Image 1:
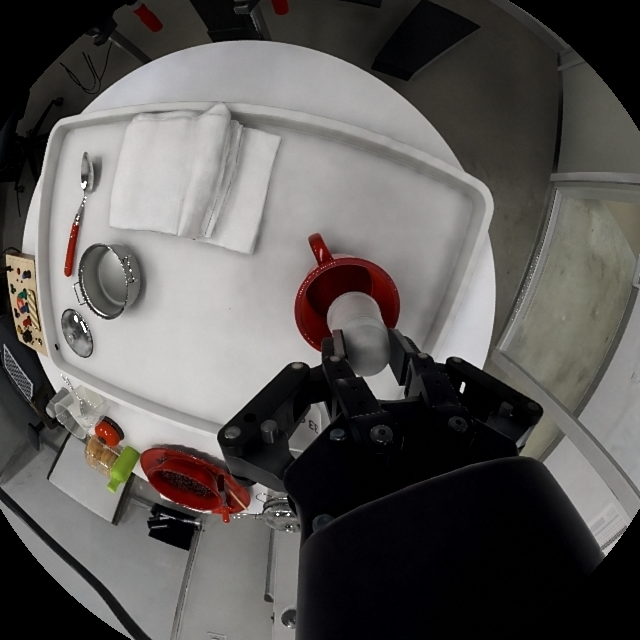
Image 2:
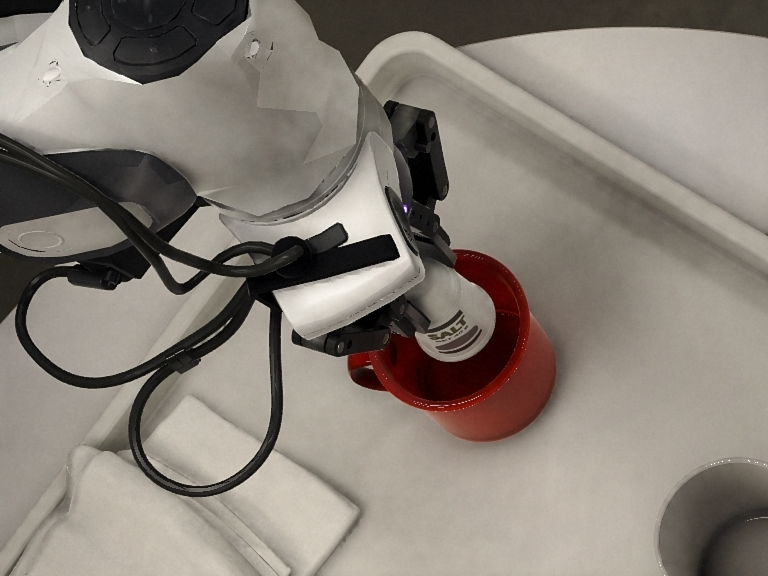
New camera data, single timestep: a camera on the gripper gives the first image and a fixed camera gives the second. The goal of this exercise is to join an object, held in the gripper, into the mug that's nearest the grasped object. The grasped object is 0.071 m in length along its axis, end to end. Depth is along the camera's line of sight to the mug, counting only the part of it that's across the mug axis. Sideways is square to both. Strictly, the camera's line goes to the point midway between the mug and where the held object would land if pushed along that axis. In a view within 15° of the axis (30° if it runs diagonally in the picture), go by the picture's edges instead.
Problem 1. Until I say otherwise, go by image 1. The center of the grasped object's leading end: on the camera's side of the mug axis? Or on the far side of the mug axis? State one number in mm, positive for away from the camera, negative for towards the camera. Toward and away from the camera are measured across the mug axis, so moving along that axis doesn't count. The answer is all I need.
5

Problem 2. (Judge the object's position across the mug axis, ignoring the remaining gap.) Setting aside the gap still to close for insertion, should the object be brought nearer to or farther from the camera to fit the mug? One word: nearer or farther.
nearer

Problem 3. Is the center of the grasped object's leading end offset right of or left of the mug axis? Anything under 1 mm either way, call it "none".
Right

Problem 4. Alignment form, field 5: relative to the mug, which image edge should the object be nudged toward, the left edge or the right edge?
Left edge
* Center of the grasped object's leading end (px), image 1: [353, 317]
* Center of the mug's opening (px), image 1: [349, 312]
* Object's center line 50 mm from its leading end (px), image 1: [364, 344]
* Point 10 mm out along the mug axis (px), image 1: [350, 316]
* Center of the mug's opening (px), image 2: [447, 327]
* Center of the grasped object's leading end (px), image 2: [455, 321]
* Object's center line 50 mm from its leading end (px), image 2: [425, 290]
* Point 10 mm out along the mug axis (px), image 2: [441, 321]
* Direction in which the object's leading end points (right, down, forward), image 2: [0.34, 0.34, 0.88]
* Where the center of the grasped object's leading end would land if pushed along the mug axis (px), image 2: [456, 323]
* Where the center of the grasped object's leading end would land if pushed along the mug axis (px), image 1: [353, 316]
